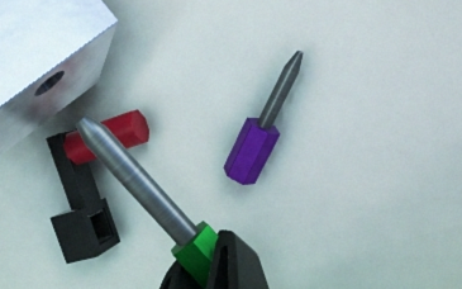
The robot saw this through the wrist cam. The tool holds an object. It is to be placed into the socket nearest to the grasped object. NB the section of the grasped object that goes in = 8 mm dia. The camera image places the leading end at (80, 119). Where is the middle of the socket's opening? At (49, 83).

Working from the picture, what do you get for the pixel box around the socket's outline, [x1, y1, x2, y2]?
[34, 70, 64, 96]

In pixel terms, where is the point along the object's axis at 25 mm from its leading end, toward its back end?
(139, 183)

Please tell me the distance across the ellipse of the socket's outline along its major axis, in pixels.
38

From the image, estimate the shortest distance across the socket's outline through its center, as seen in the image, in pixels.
9

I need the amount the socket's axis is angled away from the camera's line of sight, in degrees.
77

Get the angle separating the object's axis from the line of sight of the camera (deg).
87

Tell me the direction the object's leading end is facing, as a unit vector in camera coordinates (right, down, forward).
[-0.66, -0.73, -0.18]

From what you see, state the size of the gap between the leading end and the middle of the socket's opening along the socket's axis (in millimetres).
13.5

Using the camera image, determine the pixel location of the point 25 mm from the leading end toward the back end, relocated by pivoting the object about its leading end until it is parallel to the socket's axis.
(136, 186)

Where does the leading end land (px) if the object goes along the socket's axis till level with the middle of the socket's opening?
(49, 82)

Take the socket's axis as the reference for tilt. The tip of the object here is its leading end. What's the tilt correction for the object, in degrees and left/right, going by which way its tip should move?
3° right

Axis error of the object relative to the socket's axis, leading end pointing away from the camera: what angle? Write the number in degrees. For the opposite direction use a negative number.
-6

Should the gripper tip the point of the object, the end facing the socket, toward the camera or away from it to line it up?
Away from it
